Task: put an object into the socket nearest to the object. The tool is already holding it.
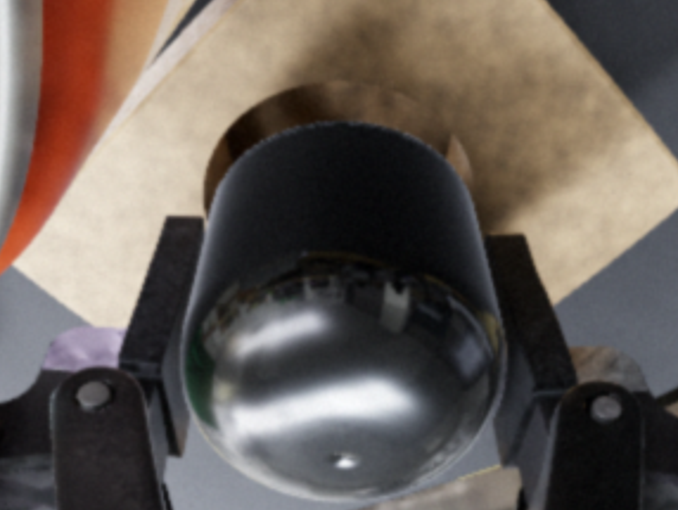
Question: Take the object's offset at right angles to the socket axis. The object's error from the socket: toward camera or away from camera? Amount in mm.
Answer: Away from camera, 3.9 mm.
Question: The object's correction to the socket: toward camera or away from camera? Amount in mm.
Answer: Toward camera, 3.9 mm.
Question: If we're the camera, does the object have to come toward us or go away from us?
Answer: toward us
